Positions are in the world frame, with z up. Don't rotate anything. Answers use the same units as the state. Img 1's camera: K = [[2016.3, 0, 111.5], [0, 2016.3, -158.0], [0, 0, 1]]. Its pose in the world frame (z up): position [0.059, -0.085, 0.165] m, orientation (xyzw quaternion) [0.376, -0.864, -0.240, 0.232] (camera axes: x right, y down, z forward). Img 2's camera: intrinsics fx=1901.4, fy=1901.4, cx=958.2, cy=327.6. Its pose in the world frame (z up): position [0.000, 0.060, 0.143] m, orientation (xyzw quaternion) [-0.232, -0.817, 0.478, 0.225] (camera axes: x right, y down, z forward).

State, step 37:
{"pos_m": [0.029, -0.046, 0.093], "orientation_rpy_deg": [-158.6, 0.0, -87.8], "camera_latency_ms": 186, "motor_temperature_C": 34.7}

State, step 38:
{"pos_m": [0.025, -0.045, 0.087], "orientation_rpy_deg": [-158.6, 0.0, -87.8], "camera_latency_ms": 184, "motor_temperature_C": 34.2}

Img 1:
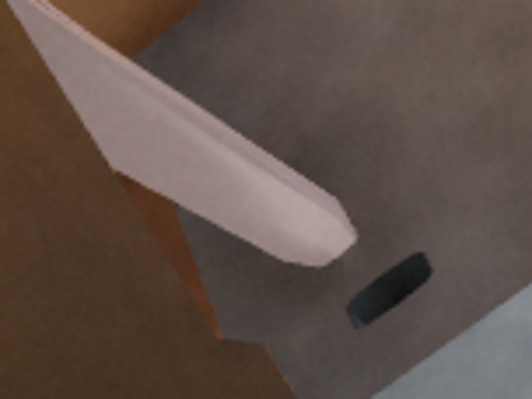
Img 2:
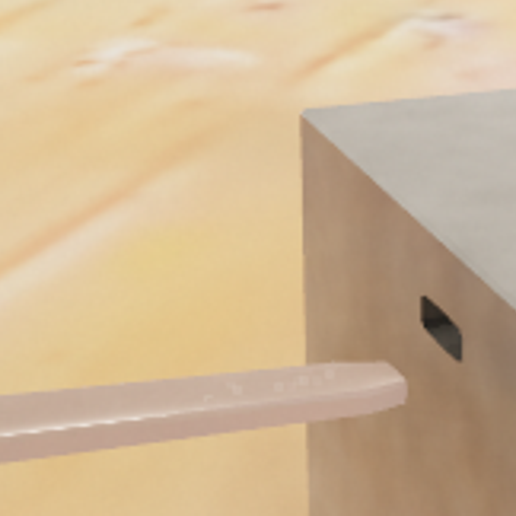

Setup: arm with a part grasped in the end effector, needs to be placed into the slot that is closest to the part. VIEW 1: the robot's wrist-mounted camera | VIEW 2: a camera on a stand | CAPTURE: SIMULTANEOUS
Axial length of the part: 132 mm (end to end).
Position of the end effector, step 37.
[0.029, -0.046, 0.093]
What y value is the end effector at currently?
-0.045
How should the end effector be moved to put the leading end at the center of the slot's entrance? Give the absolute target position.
[0.021, -0.046, 0.090]
